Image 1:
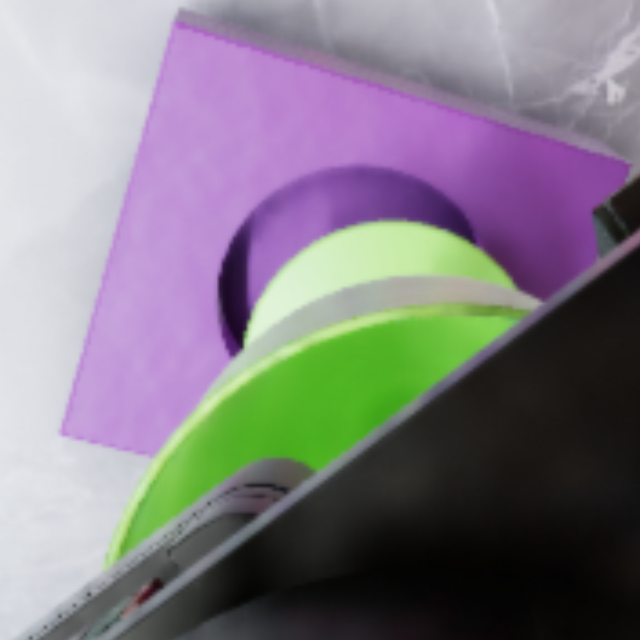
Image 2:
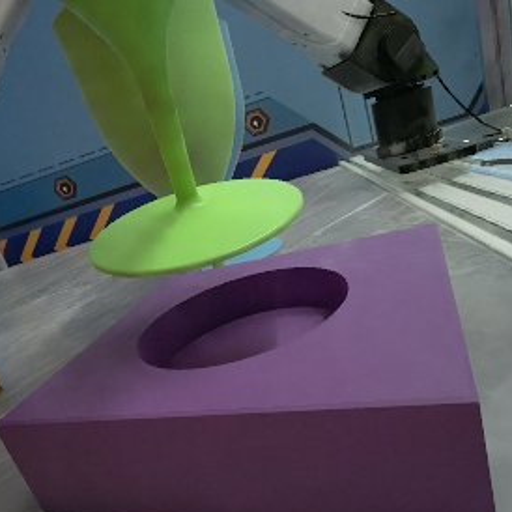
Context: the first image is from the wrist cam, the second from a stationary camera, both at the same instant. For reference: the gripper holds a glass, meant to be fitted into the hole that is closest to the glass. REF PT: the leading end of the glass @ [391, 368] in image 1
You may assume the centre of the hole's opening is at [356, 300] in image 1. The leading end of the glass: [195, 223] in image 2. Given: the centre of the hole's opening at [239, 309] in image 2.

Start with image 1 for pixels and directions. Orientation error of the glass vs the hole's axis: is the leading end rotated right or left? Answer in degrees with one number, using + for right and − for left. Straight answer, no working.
1
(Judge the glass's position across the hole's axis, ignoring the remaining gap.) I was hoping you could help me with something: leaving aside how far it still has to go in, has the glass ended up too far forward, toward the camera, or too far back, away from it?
back
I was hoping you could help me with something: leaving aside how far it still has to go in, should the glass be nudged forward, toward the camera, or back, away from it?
forward
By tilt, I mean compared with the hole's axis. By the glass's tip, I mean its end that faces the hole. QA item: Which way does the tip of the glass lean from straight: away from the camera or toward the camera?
The tip leans 11° away from the camera.
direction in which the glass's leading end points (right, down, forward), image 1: [-0.06, -0.11, 0.99]
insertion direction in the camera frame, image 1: [-0.14, -0.29, 0.95]
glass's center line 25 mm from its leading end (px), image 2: [173, 150]
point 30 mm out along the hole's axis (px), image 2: [212, 228]
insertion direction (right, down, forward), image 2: [0.30, 0.90, 0.32]
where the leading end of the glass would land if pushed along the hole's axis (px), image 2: [224, 306]
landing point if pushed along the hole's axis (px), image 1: [378, 324]
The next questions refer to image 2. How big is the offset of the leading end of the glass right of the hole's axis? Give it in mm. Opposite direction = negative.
-4.9
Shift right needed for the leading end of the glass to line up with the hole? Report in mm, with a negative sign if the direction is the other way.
4.9
